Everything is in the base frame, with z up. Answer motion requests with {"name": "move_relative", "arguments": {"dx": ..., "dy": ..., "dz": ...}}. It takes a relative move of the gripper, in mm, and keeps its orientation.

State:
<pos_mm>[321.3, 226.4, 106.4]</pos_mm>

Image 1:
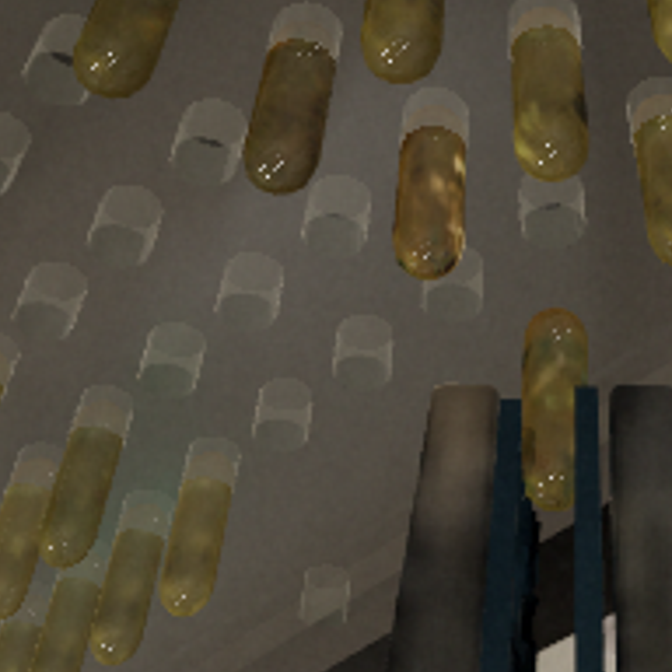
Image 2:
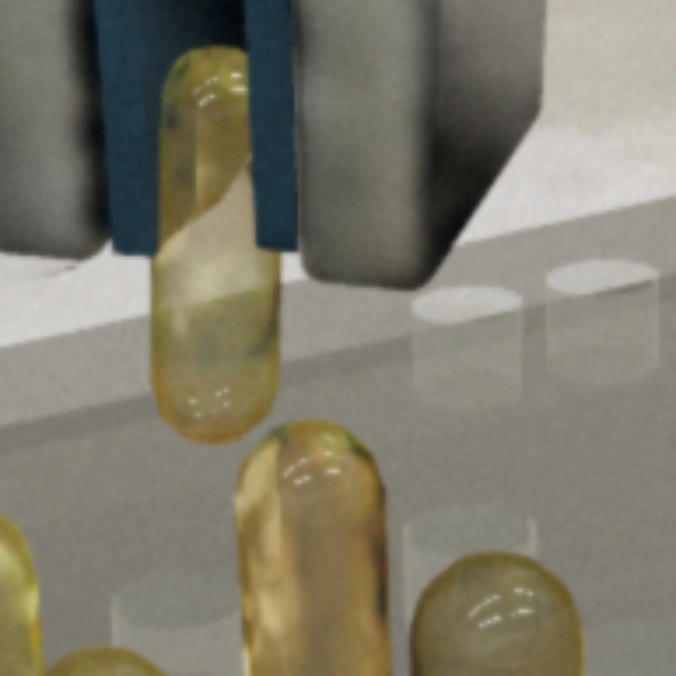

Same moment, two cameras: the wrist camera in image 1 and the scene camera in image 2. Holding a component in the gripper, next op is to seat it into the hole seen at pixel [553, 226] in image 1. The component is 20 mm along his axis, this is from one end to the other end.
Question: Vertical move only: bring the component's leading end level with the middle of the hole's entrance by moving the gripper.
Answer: {"name": "move_relative", "arguments": {"dx": 0.0, "dy": 0.0, "dz": -6.2}}

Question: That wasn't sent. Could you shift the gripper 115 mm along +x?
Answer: {"name": "move_relative", "arguments": {"dx": 115.0, "dy": 0.0, "dz": 0.0}}
